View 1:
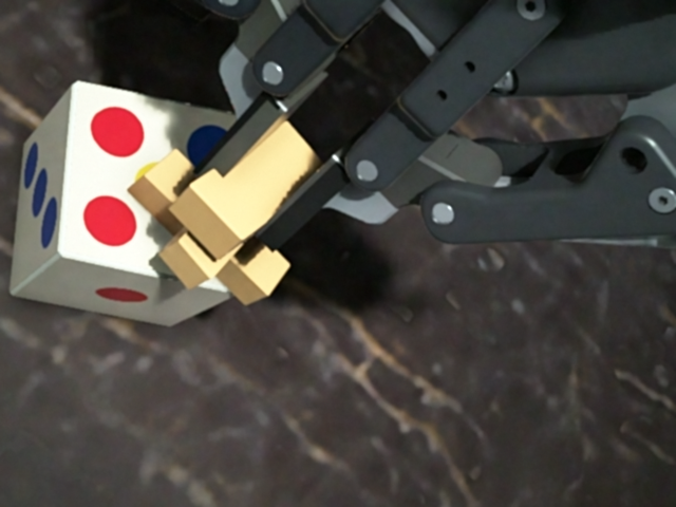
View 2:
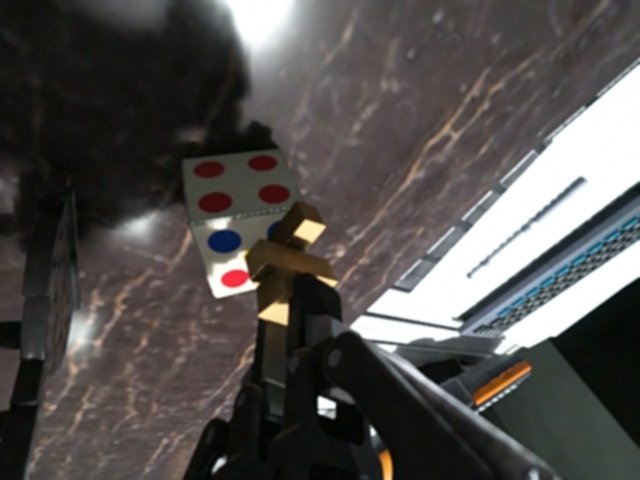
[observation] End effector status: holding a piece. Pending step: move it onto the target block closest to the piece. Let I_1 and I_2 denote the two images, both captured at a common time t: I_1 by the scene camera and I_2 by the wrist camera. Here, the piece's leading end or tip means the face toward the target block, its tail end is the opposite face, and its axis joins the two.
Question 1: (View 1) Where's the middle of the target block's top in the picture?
(243, 207)

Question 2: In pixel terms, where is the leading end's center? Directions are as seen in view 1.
(239, 201)

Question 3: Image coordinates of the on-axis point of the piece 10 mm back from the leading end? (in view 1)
(255, 186)

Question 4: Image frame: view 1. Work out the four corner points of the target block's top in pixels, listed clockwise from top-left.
(272, 140), (305, 175), (212, 279), (176, 242)

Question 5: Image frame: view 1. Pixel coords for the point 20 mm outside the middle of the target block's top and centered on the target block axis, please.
(278, 185)

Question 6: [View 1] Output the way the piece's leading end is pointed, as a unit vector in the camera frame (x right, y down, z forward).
[-0.49, 0.35, 0.80]

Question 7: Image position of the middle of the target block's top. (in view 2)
(296, 281)

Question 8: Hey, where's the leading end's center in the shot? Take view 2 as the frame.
(297, 290)

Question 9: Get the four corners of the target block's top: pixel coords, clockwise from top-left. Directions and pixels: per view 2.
(265, 261), (338, 281), (322, 298), (248, 282)

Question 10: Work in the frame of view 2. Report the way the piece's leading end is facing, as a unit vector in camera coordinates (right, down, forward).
[-0.18, -0.71, 0.68]

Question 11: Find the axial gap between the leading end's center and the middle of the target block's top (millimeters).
2.8 mm

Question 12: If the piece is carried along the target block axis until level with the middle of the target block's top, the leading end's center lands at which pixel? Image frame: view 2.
(295, 285)

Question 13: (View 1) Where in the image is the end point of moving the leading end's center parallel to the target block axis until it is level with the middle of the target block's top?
(234, 204)

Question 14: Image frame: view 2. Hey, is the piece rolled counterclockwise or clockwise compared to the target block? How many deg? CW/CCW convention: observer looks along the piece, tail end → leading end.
Clockwise, 9.9°

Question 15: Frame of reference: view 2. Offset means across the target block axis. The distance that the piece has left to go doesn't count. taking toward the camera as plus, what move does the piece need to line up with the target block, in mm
+2.5 mm

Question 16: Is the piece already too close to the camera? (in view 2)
No

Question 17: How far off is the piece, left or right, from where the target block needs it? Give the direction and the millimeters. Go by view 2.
0.7 mm left

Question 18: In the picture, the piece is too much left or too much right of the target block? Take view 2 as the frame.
Too much left

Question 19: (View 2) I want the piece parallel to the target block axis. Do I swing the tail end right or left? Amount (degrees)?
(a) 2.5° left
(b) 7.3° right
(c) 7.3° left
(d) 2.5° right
b

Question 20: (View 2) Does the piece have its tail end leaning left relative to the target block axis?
Yes
